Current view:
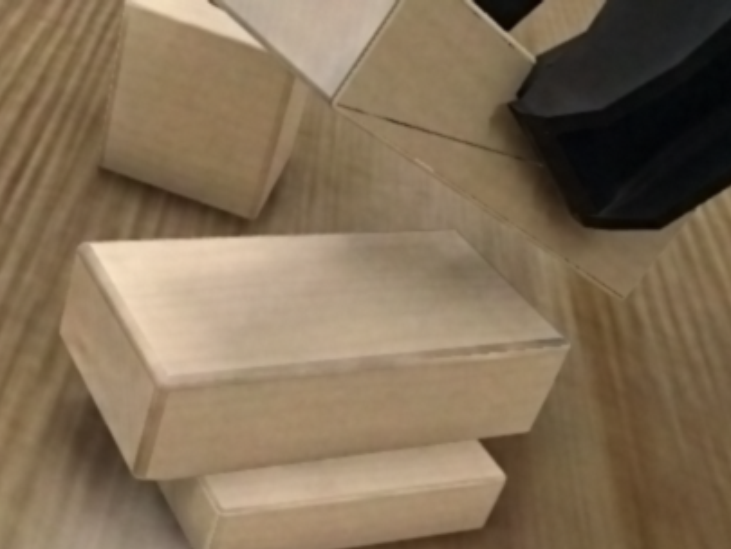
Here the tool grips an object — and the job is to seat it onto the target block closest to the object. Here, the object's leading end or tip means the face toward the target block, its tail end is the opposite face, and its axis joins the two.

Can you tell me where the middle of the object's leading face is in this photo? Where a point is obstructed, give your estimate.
[426, 159]

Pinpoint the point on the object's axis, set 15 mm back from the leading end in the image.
[505, 51]

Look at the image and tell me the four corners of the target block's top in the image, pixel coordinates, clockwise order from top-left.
[67, 237], [459, 223], [577, 343], [164, 384]

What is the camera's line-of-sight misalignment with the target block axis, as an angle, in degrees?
60 degrees

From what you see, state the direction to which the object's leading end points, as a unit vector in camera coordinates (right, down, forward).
[-0.59, 0.75, 0.32]

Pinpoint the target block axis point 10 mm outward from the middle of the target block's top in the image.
[355, 224]

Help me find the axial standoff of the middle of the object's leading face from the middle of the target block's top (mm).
20.0 mm

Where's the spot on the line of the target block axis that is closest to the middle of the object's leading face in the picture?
[379, 150]

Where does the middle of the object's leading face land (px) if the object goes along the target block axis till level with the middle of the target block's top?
[376, 300]

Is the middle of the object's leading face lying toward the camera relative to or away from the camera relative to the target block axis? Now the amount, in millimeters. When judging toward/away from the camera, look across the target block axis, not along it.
Away, 1.8 mm

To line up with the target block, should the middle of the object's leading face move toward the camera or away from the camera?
Toward

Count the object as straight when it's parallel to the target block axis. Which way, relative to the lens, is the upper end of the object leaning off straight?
Away from the lens

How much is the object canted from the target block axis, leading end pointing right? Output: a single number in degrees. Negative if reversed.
-18

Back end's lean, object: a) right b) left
a

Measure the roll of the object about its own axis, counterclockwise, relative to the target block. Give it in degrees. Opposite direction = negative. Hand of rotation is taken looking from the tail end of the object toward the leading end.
+1
